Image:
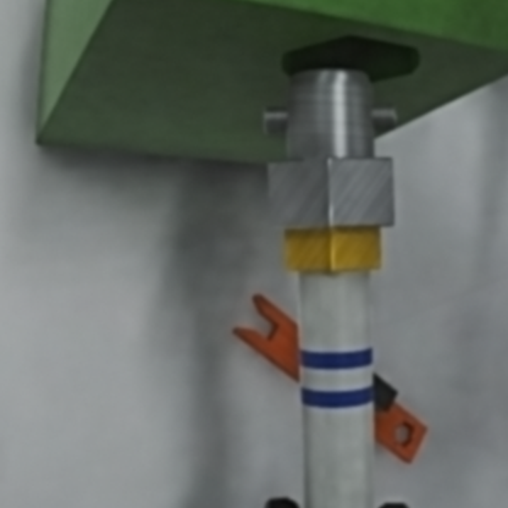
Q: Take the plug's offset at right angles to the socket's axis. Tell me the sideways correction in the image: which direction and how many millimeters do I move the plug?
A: Right, 4.1 mm

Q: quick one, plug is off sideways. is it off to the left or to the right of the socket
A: to the left

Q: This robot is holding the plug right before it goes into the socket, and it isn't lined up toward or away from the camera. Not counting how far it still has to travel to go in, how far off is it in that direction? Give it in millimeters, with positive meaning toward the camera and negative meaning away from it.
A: +1.8 mm

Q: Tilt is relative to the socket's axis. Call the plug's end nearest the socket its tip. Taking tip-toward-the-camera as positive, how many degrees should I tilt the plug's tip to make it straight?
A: -10 degrees

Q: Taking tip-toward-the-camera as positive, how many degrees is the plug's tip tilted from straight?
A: 10 degrees
